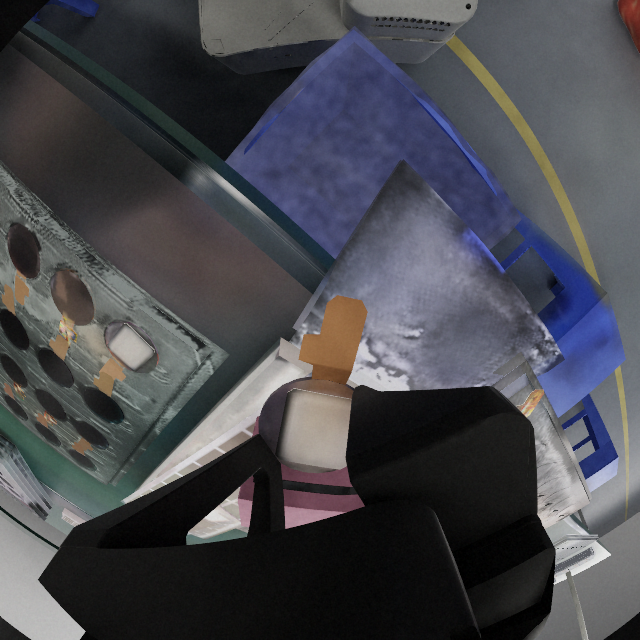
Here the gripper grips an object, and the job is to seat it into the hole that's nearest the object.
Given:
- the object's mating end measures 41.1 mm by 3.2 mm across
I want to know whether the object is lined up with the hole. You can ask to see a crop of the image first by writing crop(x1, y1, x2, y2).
crop(170, 170, 520, 520)
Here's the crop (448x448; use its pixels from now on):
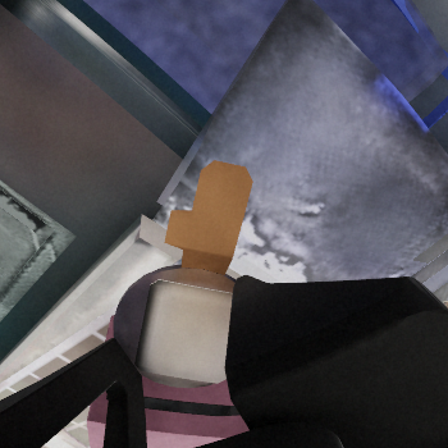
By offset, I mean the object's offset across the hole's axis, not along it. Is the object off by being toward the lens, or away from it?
Toward the lens, 7 mm.
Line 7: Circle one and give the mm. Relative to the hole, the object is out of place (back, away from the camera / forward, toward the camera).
Forward, toward the camera, 7 mm
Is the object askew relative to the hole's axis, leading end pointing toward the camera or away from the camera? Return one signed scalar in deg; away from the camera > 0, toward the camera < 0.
-14.8
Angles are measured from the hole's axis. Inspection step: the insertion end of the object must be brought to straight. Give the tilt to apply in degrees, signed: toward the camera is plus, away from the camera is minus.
-14.8°
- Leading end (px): [175, 384]
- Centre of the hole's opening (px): [174, 406]
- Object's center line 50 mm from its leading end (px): [206, 239]
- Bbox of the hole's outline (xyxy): [117, 393, 230, 414]
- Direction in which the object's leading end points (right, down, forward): [-0.17, 0.94, 0.28]
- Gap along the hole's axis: 27 mm
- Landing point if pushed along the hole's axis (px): [166, 420]
